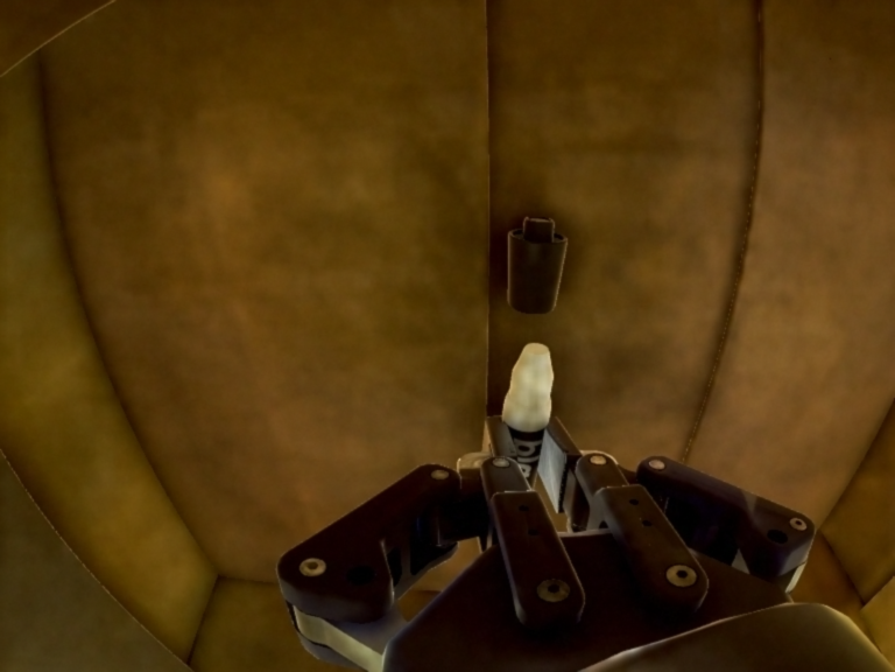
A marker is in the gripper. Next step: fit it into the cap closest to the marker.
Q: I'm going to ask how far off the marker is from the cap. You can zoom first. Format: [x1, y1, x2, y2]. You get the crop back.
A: [430, 250, 630, 450]
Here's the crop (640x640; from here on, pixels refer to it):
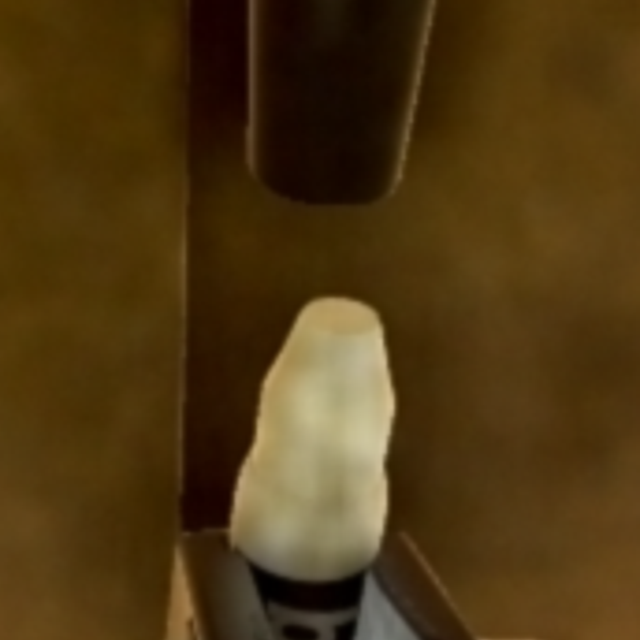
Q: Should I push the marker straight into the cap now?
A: No. Move the marker 0.004 m left and 0.002 m away from the camera. Then push it straight in.
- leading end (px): (341, 316)
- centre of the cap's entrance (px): (323, 173)
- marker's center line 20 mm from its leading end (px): (315, 473)
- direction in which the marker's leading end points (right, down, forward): [0.04, -0.89, -0.46]
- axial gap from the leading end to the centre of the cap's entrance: 0.015 m
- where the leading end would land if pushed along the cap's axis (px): (357, 184)
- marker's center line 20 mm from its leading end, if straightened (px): (319, 472)
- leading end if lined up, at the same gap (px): (309, 304)
